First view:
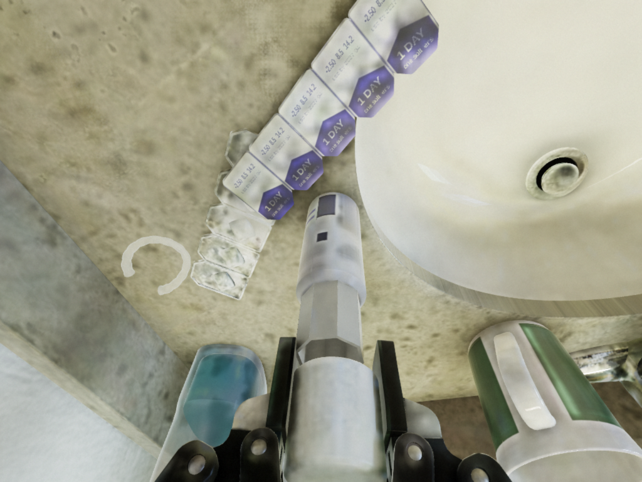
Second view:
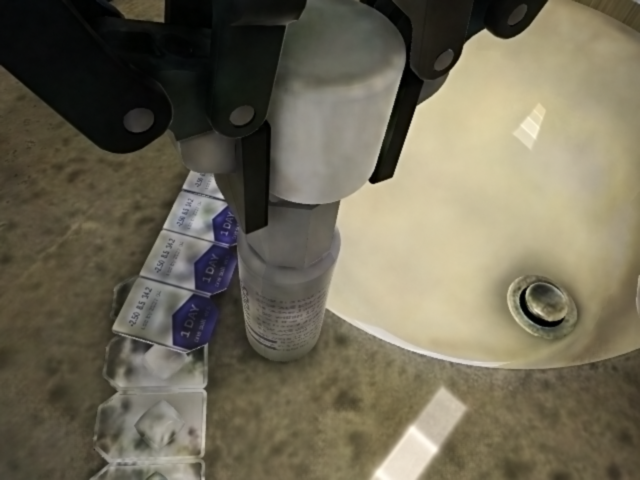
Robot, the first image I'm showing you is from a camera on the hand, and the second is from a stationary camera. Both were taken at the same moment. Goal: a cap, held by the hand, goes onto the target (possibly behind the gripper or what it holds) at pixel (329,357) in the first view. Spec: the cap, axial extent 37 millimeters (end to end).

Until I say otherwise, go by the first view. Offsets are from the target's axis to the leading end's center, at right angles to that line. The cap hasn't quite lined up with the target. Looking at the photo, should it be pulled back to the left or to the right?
It should be pulled back to the left.

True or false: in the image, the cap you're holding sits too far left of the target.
False

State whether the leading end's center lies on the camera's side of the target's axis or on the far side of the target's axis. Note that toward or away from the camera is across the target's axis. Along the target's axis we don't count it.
far side

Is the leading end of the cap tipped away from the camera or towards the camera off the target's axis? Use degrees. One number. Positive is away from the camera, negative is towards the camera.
-1

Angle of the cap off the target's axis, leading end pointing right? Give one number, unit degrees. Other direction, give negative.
0
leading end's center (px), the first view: [334, 379]
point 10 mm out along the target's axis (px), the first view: [328, 379]
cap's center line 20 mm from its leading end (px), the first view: [333, 429]
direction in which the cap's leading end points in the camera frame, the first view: [0.05, -0.60, 0.80]
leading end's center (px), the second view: [310, 156]
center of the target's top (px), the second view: [294, 168]
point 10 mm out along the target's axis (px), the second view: [296, 144]
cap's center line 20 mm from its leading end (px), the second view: [316, 99]
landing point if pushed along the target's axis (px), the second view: [308, 174]
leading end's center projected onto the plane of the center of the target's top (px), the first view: [335, 362]
